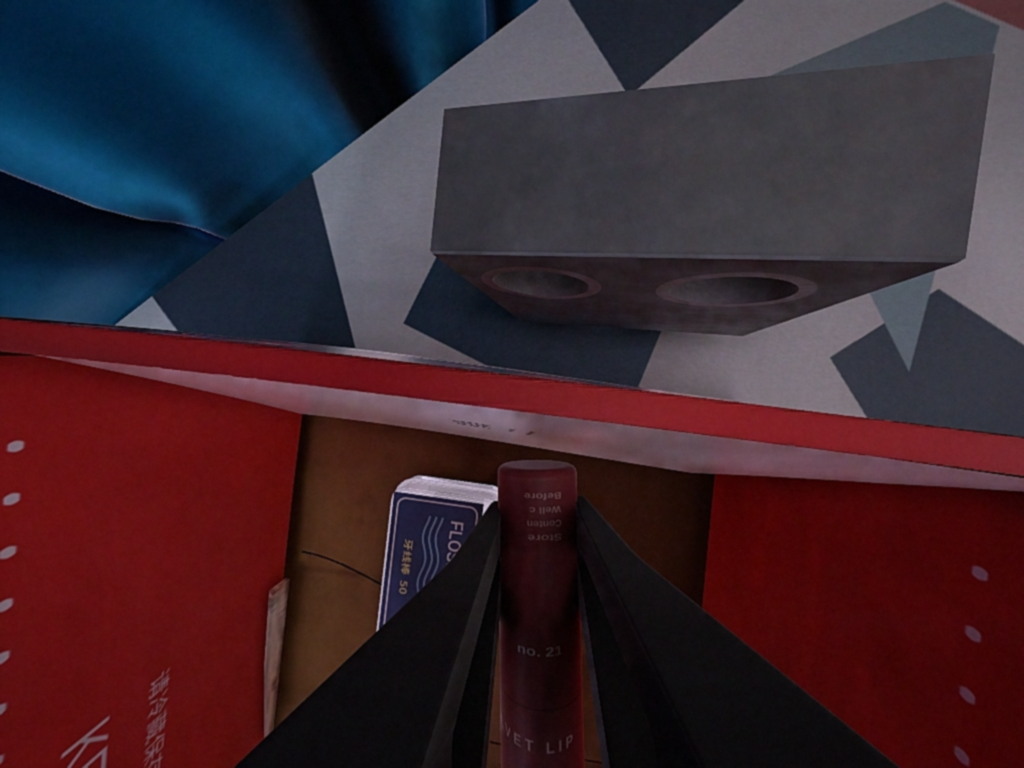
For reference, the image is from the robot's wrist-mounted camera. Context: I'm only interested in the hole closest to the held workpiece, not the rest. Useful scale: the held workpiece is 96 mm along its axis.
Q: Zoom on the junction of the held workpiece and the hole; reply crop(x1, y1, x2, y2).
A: crop(230, 138, 860, 768)
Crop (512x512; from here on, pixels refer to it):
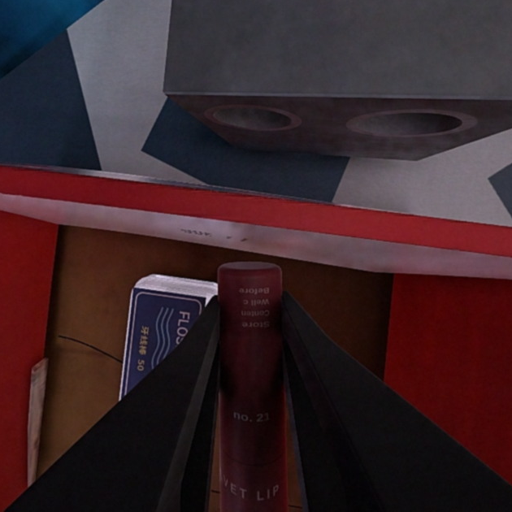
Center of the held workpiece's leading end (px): (249, 265)
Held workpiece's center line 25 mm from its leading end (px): (250, 337)
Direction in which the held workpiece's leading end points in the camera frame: [-0.01, -1.00, 0.07]
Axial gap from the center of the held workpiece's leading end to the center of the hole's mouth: 51.1 mm
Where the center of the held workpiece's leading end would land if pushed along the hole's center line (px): (264, 120)
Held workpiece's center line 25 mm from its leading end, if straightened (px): (241, 334)
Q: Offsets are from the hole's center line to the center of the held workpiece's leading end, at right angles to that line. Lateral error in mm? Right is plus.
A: 4.5 mm
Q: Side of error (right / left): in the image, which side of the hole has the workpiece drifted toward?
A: Right
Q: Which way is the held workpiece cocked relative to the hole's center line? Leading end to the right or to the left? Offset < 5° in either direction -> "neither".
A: Left
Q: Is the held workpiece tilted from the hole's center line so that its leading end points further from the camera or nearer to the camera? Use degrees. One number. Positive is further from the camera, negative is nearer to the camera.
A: 5
